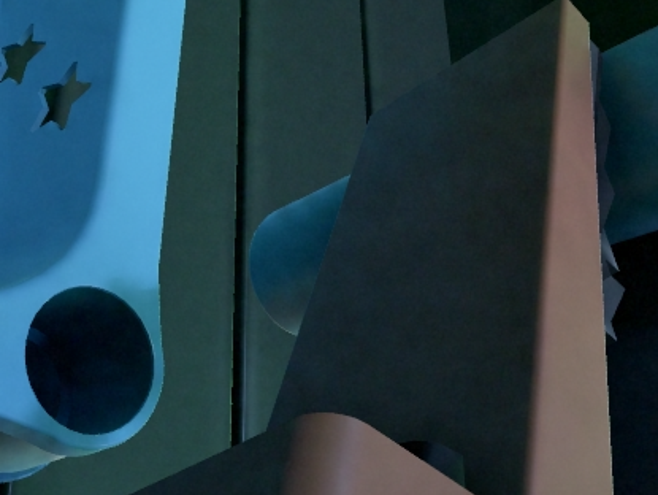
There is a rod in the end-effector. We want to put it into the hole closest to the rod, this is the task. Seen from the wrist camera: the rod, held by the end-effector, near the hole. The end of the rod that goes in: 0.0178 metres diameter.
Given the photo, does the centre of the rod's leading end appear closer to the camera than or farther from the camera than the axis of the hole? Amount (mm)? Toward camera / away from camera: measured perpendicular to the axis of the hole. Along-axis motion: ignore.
13 mm farther
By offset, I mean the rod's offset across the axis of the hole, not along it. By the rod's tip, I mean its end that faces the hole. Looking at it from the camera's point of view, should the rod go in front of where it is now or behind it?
front
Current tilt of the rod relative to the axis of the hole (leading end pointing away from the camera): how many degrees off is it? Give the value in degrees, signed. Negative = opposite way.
+7
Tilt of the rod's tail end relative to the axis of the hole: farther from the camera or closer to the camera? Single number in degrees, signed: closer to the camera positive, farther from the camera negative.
+7
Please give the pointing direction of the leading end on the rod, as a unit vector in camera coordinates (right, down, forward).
[-0.78, 0.35, 0.52]
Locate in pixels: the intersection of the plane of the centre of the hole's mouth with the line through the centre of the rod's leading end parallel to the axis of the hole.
[163, 326]
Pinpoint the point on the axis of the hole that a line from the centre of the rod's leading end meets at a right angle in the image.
[235, 302]
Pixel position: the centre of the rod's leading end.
[297, 273]
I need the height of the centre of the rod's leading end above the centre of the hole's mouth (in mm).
26
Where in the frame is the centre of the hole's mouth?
[94, 358]
